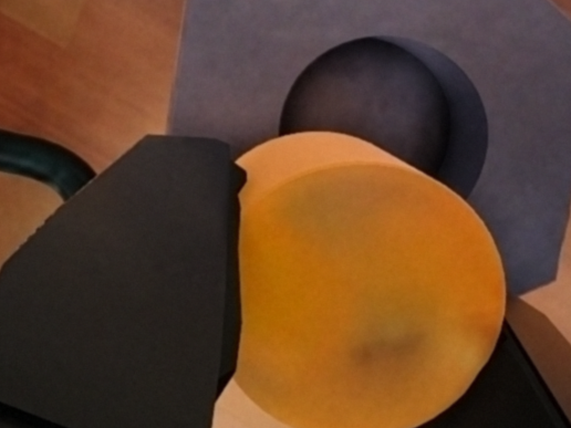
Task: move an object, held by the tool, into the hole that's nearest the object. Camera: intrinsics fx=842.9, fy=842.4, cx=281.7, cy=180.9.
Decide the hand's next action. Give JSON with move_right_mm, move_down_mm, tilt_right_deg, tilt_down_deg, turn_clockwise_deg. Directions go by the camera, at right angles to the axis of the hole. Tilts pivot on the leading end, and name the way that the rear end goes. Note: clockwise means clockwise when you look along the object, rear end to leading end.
{"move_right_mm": 11.0, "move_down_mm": -10.5, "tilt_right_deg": 0, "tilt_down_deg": -1, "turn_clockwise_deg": 0}
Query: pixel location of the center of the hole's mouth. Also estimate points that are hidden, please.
x=384, y=138
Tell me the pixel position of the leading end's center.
x=316, y=238
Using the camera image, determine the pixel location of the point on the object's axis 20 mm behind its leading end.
x=351, y=289
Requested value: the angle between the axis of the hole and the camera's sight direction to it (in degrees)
16°
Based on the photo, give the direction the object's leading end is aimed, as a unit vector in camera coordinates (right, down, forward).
[-0.13, -0.18, 0.98]
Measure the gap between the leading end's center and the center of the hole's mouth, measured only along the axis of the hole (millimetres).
10.9 mm
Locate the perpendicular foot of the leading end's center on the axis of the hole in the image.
x=408, y=148
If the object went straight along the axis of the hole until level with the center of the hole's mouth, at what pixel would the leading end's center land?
x=301, y=219
